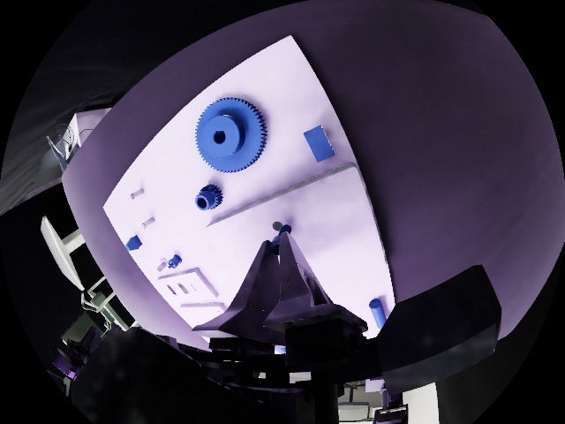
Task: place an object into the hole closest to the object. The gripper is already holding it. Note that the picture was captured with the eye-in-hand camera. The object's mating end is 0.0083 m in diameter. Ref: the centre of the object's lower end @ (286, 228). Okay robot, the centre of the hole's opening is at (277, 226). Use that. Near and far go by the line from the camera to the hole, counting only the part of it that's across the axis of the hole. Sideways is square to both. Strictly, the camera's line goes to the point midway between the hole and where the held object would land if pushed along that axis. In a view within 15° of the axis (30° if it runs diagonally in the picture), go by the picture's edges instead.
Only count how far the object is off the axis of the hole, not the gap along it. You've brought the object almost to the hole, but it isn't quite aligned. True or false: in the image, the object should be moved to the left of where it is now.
True
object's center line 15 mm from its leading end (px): (282, 238)
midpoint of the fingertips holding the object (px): (278, 240)
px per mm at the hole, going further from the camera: 1.0
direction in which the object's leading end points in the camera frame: [0.23, -0.41, 0.89]
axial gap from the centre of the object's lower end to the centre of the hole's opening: 2.0 mm
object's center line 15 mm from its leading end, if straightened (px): (282, 238)
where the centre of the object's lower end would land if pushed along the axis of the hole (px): (287, 227)
